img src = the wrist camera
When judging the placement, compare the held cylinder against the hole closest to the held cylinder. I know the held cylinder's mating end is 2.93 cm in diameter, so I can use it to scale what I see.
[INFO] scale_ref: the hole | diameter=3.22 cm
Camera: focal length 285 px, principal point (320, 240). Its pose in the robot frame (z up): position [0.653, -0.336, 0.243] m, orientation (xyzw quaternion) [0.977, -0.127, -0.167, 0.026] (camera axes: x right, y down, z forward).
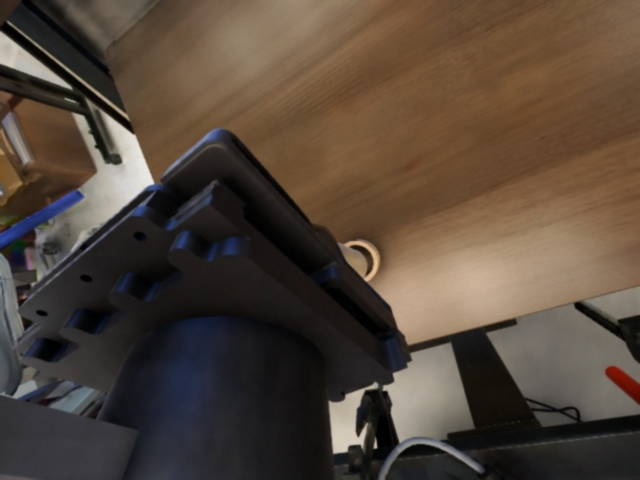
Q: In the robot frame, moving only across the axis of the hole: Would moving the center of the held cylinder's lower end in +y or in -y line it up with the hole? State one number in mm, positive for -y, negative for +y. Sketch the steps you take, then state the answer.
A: Move right ≈ -0.1 mm, along [0.96, -0.27, 0.00]
Move down in the image ≈ -0.1 mm, along [-0.27, -0.96, 0.00]
y: -0.1 × -0.27 + -0.1 × -0.96 = 0.1 mm
Final answer: -0.1
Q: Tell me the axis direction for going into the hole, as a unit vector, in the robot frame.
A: [0.00, 0.00, -1.00]
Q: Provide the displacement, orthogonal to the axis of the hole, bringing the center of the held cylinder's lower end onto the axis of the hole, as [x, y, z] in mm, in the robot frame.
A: [-0.1, 0.1, 0.0]
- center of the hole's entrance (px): (356, 262)
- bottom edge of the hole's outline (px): (355, 279)
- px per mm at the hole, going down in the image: 1.1
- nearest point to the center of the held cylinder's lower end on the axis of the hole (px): (351, 266)
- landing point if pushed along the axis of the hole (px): (356, 262)
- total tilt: 17°
